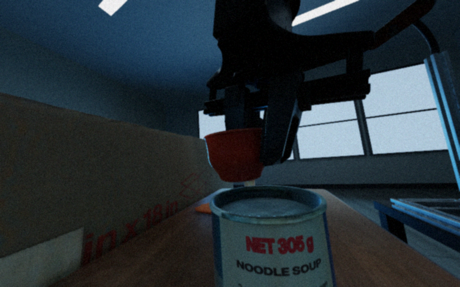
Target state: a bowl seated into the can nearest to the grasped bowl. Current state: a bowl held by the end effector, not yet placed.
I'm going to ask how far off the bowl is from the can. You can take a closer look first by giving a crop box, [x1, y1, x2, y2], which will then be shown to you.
[170, 47, 410, 287]
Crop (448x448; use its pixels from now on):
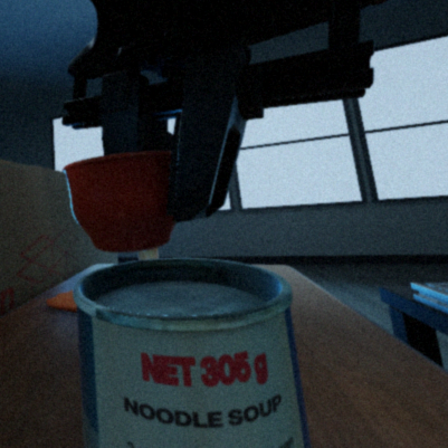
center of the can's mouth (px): [171, 276]
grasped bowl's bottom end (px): [132, 245]
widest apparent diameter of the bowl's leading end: 76 px
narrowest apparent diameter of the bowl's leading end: 15 px
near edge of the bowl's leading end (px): [130, 254]
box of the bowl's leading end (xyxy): [94, 238, 170, 254]
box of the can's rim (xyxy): [80, 258, 279, 314]
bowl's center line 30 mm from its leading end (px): [124, 168]
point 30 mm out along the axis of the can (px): [162, 185]
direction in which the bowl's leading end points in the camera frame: [0.10, 0.99, -0.08]
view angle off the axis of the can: 75°
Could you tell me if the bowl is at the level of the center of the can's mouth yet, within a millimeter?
no
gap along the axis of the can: 9.1 mm
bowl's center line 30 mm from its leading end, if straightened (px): [126, 168]
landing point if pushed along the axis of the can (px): [134, 270]
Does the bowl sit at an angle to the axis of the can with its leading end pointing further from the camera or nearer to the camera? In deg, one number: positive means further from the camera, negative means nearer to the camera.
3
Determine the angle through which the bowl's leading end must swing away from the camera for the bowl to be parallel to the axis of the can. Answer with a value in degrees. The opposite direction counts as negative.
-3
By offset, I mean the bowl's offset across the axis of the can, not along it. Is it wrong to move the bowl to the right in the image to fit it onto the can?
No
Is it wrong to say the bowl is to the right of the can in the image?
Yes
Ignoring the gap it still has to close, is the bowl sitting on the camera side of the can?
No
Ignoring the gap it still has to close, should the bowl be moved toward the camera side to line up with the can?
Yes
